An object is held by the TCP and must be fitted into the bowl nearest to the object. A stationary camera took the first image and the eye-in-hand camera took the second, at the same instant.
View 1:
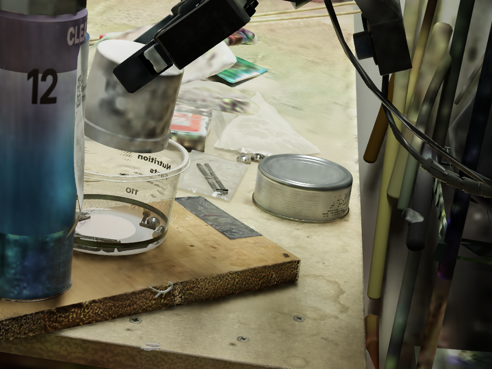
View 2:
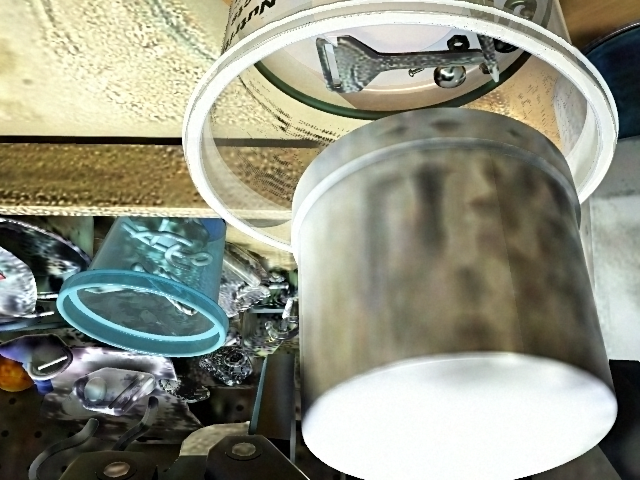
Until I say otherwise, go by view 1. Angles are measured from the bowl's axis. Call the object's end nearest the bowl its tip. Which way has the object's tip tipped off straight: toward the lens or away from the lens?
Away from the lens, by 3°.

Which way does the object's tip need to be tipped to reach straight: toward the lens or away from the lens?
Toward the lens, by 3°.

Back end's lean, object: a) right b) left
a

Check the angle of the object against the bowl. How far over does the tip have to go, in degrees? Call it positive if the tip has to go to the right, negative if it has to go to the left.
+9°

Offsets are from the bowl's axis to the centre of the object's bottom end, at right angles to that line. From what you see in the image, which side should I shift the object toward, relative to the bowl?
The left

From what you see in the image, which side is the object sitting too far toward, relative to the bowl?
The right

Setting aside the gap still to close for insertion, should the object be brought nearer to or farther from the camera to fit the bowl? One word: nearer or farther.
farther

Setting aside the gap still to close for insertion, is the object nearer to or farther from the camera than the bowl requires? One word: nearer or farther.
nearer

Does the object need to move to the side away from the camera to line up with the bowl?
Yes
